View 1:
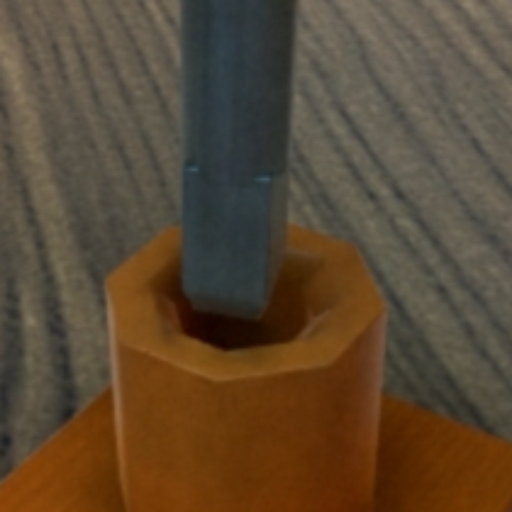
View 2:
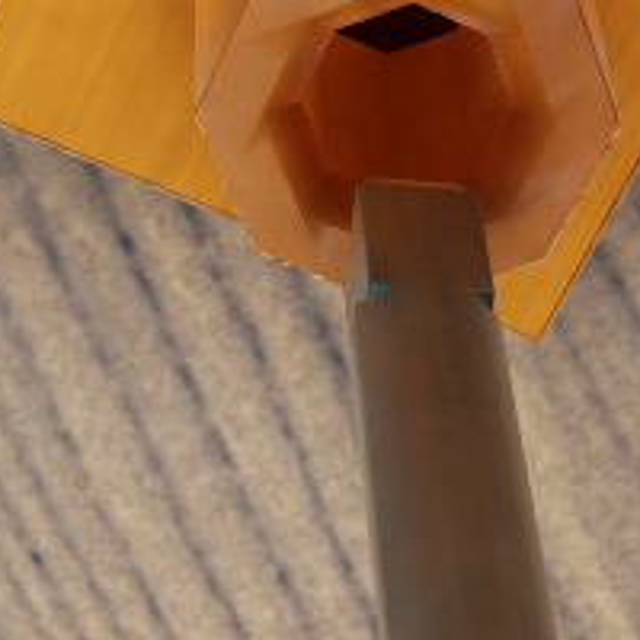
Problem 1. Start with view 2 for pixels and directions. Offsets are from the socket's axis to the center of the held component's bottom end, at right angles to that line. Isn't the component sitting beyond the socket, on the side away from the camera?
Yes
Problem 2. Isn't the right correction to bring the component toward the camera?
Yes
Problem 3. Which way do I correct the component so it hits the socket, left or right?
right
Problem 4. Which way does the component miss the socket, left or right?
left
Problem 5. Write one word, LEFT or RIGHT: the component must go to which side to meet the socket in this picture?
RIGHT
